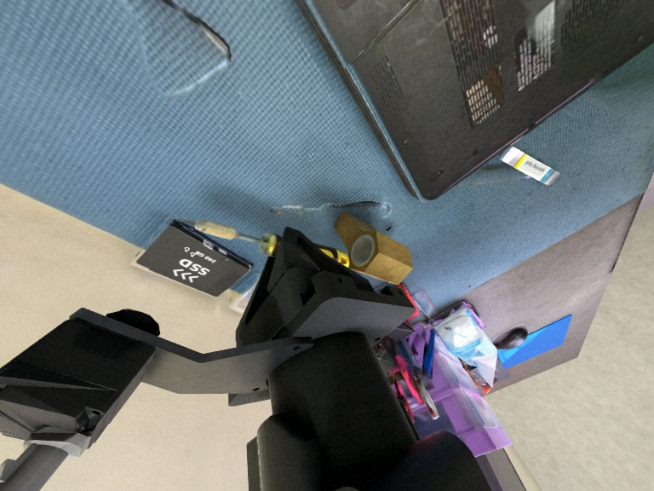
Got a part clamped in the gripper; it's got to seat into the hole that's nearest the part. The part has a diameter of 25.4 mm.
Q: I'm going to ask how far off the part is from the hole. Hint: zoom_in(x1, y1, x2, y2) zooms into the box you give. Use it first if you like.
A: zoom_in(280, 210, 400, 330)
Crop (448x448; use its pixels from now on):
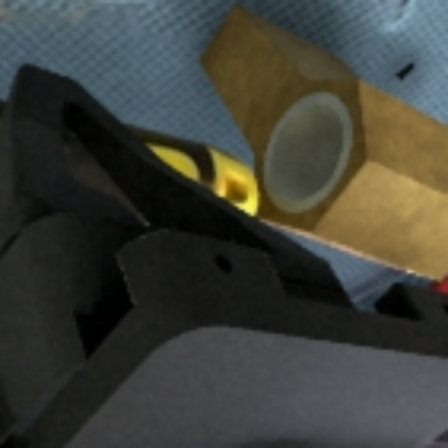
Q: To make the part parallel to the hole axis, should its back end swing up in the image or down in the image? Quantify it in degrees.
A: 4° up
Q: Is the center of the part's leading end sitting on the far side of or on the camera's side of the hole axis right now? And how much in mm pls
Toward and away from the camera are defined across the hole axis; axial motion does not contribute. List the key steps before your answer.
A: Leading end at (243, 202), hole at (305, 151)
Gap along the axis ≈ 2.8 mm
Pushed straight in, it lands at (251, 205)
Its miss has a component of 30.1 px away from the camera
Scale that way ≈ 2.32 px/mm
Offset = 30.1 / 2.32 = 13.0 mm
Answer: 13.0 mm to the far side
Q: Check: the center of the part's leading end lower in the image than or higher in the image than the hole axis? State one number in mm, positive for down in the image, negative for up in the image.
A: +18.5
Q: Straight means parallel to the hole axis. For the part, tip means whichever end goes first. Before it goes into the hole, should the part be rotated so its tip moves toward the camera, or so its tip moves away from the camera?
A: It should be rotated so its tip moves toward the camera.
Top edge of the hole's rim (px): (325, 102)
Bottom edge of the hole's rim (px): (285, 200)
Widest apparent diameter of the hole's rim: 103 px
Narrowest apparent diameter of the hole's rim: 66 px
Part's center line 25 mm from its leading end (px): (171, 183)
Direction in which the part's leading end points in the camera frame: [0.78, 0.23, 0.58]
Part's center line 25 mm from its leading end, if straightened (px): (168, 174)
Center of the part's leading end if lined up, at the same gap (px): (297, 148)
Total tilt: 8°
